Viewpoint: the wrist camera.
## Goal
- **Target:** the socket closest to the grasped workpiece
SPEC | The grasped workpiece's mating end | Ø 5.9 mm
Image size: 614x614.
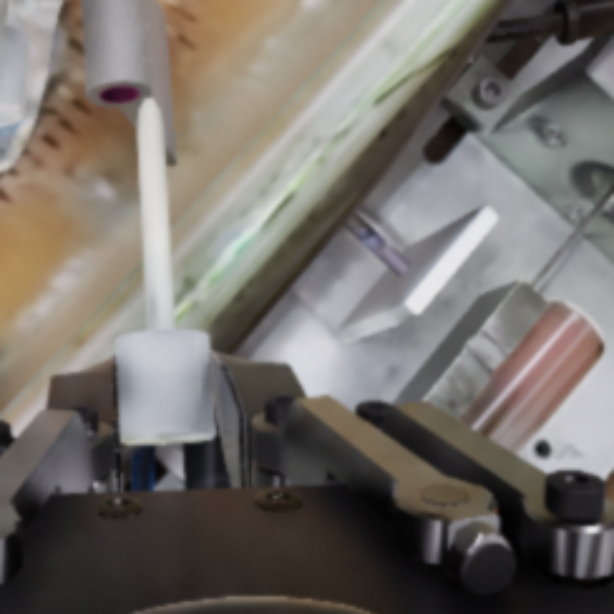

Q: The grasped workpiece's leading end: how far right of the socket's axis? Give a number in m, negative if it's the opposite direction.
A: 0.0064
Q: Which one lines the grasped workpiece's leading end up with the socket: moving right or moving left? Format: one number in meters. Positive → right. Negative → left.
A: -0.0064
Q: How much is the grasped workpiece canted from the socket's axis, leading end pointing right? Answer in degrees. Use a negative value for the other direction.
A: 1
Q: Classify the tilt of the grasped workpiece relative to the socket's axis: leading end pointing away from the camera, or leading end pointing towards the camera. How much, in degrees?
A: towards, 1°
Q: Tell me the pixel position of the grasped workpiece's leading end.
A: (148,98)
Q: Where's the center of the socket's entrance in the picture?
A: (119,94)
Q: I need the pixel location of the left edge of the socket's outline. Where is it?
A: (101,96)
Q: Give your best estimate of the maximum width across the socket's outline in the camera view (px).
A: 36 px
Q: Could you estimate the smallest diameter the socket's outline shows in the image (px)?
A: 15 px
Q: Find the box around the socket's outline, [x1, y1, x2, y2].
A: [101, 87, 137, 102]
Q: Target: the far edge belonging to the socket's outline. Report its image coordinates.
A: (120,102)
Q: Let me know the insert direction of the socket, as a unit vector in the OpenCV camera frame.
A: [-0.06, -0.96, 0.26]
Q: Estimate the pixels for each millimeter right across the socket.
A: 4.5
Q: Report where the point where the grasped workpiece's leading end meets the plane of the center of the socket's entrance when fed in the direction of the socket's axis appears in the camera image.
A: (148,87)
